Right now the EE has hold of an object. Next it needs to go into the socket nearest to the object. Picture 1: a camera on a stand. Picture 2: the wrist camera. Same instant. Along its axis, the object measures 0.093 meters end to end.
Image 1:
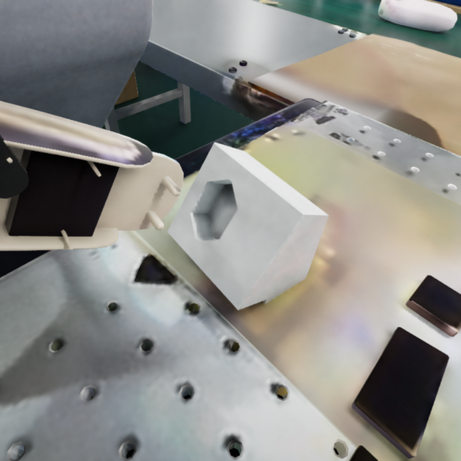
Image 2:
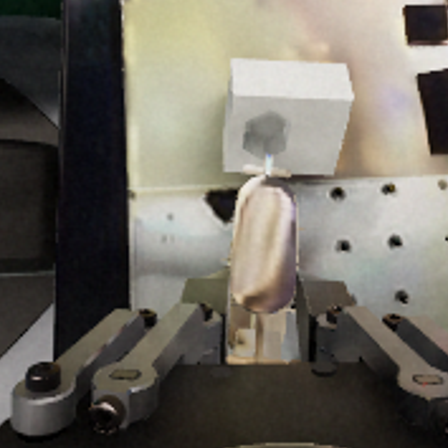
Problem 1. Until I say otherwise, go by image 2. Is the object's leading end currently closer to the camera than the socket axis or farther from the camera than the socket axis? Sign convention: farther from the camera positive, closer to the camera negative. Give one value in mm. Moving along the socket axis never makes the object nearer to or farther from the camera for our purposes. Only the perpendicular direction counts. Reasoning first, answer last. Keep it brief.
Image 2: leading end at (265, 166), socket at (266, 135)
Image 1: leading end at (176, 198), socket at (212, 211)
Let g be the gap along the axis, d the offset away from image 2's camera, and s the offset to the right in image 2
s ≈ -1.4 mm
In image 2 it looks 11.7 mm out along the axis: 0.71 g + 0.71 d = 11.7
In image 1 it looks -4.1 mm across the axis (down is positive): 0.91 d + 0.41 s = -4.1
Solving: g = 20.4 mm, d = -3.9 mm
=> -3.9
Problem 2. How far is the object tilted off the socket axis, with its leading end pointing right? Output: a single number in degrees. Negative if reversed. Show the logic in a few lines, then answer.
Leading end at (265, 166)
50 mm back along its center line: (260, 276)
If it were straight, that would be at (275, 275)
The difference has a component of 15.0 px left
At about 2.97 px/mm, that's 15.0 / 2.97 = 5.1 mm
Its back end leans asin(5.1 / 50) = 6° that way, so its leading end points right
=> 6
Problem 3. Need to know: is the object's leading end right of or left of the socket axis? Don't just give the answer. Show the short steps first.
Leading end at (265, 166), socket at (266, 135)
Gap along the axis ≈ 20.4 mm
Pushed straight in, it lands at (262, 129)
Its miss has a component of 3.3 px left
Scale that way ≈ 2.42 px/mm
Offset = 3.3 / 2.42 = 1.4 mm
=> Left
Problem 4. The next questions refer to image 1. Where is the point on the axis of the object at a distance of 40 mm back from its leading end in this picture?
(55, 183)
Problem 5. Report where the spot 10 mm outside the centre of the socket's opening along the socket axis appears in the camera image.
(195, 210)
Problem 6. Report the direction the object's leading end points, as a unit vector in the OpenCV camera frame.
[0.66, 0.02, 0.75]
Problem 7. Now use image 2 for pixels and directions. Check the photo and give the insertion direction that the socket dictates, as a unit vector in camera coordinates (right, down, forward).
[-0.06, -0.68, 0.73]
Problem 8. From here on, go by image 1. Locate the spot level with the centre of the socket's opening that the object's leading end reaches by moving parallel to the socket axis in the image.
(213, 200)
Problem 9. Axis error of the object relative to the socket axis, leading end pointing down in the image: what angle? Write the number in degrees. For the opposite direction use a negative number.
2
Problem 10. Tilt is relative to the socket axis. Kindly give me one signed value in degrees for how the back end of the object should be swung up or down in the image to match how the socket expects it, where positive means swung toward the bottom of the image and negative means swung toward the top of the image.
+2°
